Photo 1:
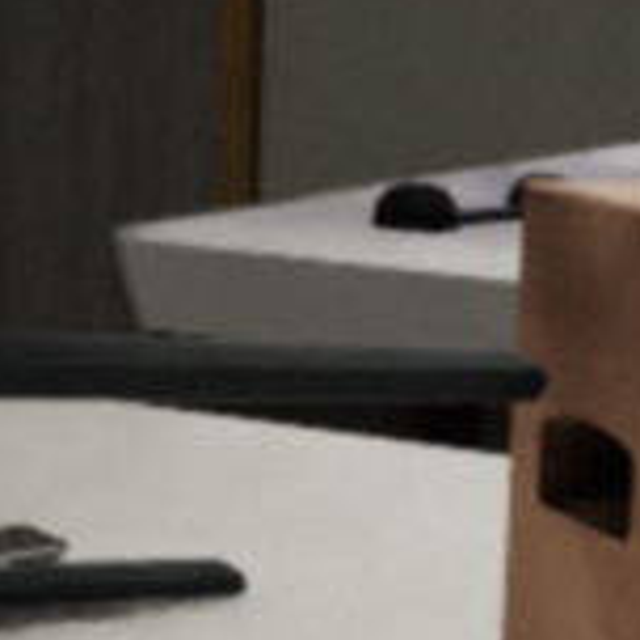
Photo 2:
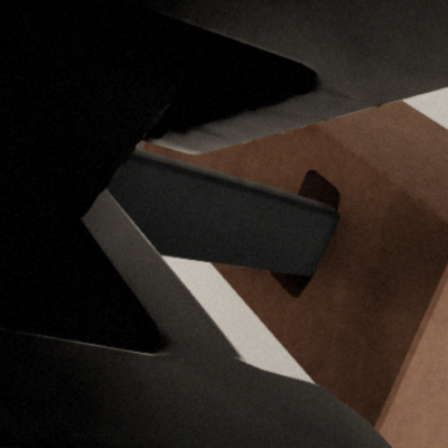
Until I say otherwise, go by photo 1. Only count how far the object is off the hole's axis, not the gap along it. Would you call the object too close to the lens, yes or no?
No
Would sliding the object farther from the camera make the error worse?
Yes
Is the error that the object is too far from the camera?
Yes
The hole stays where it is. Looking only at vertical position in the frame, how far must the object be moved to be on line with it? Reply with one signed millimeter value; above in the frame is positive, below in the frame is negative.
-9.5 mm
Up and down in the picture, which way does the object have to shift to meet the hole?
Down
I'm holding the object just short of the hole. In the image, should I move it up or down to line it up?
down
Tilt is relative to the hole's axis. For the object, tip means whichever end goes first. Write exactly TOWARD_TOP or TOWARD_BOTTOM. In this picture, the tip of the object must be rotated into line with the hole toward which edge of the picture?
TOWARD_TOP
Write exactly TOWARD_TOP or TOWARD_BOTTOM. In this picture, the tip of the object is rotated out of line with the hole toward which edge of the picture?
TOWARD_BOTTOM
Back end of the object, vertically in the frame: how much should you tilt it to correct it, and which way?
4°, down
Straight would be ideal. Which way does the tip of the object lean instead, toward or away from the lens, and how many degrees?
Toward the lens, 3°
